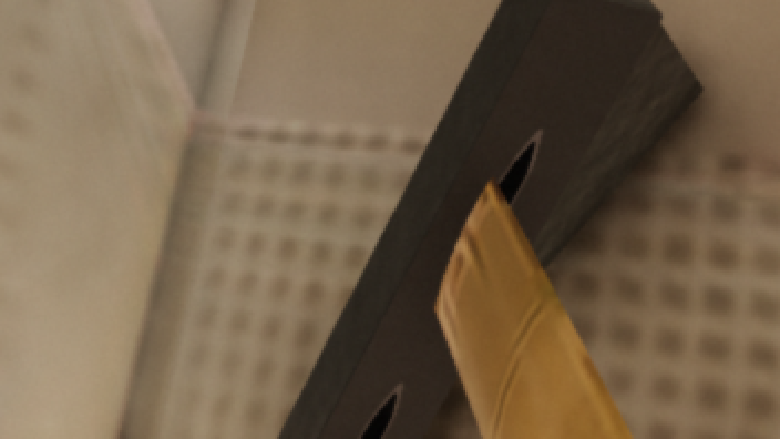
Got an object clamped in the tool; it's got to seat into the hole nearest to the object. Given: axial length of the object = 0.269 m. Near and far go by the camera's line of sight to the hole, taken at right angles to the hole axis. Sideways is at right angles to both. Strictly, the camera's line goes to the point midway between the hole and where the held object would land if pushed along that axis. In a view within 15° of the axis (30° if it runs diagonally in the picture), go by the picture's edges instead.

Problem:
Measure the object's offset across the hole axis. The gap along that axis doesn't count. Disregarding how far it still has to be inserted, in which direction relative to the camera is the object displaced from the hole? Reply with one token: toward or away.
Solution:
toward
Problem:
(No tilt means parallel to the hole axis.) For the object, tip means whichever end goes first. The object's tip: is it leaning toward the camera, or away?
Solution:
away
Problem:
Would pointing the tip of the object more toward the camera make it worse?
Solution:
No
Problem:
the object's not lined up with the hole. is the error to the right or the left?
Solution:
to the left
